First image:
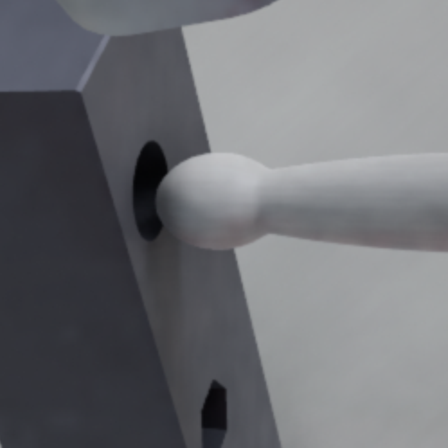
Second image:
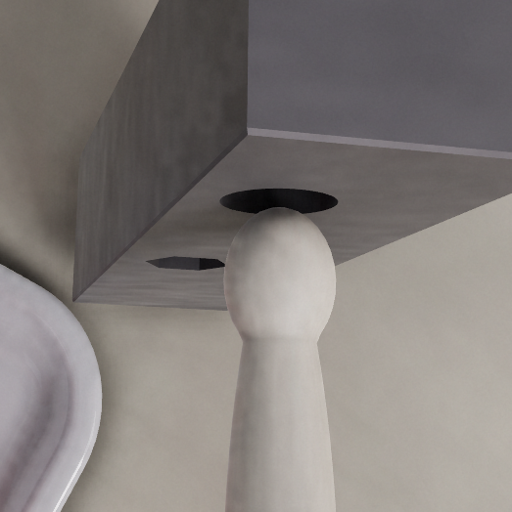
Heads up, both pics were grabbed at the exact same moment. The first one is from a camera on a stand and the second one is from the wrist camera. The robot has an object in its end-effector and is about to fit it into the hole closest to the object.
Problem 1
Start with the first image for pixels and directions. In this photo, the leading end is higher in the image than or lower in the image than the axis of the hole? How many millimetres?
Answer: 1 mm lower
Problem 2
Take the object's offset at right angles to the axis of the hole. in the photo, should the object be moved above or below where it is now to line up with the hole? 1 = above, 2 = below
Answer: 1
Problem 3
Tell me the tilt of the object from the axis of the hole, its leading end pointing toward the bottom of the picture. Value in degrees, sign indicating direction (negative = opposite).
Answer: +1
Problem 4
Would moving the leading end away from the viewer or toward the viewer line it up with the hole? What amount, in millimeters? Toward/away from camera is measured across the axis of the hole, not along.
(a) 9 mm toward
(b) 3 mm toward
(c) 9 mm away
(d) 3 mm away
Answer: b
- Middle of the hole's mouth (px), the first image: (151, 191)
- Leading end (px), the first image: (157, 200)
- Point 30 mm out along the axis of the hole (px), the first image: (347, 194)
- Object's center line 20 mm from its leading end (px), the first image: (284, 201)
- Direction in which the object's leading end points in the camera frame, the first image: [-0.88, -0.05, 0.48]
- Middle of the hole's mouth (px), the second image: (278, 202)
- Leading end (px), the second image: (279, 208)
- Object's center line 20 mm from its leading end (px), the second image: (279, 359)
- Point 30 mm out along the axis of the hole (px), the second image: (277, 438)
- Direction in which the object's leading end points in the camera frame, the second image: [0.02, -0.97, 0.23]
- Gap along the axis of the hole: 0 mm
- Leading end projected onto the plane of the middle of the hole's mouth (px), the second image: (279, 207)
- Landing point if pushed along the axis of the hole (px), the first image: (157, 200)
